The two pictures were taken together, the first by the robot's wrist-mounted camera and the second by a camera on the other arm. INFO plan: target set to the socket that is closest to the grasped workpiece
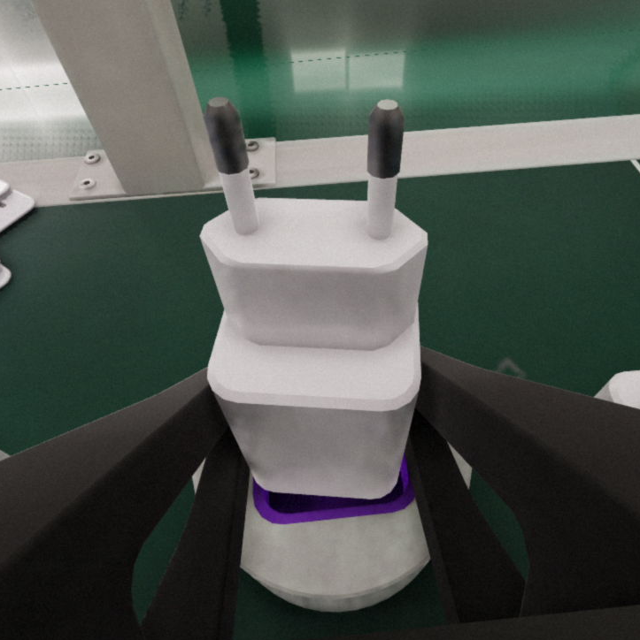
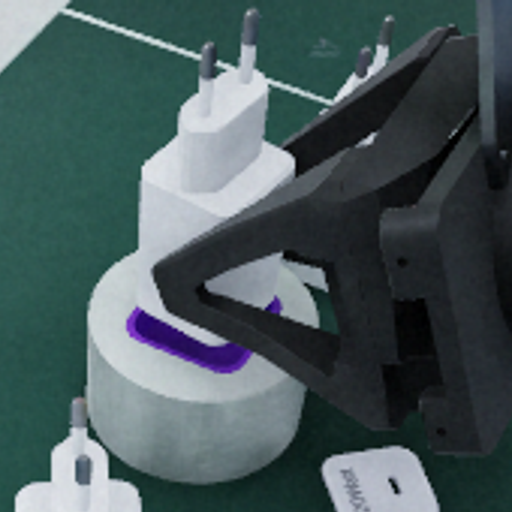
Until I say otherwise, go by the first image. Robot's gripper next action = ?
Roll the grasped workpiece 10 degrees counterclockwise, as seen from its rear end. Then slide it straight in.
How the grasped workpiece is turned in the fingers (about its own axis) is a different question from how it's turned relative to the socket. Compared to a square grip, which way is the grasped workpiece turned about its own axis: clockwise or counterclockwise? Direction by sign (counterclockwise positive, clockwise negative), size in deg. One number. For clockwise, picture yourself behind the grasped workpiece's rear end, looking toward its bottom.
-9
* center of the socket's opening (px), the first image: x=331, y=435
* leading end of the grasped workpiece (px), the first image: x=328, y=425
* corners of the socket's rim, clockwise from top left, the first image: x=262, y=380, x=388, y=368, x=413, y=500, x=261, y=516
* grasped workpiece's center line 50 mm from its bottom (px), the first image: x=317, y=289
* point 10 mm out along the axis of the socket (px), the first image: x=329, y=419
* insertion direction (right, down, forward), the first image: [0.03, 0.61, 0.79]
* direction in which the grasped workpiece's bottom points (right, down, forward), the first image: [0.02, 0.63, 0.78]
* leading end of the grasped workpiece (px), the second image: x=206, y=298
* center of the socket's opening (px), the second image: x=204, y=315
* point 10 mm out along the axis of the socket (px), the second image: x=207, y=288
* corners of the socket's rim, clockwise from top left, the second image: x=178, y=261, x=280, y=300, x=231, y=372, x=126, y=330
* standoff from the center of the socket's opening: 6.8 mm
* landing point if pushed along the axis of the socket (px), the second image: x=204, y=316
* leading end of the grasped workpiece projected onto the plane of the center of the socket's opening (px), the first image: x=329, y=436
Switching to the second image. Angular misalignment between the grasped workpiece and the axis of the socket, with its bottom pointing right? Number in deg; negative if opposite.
1
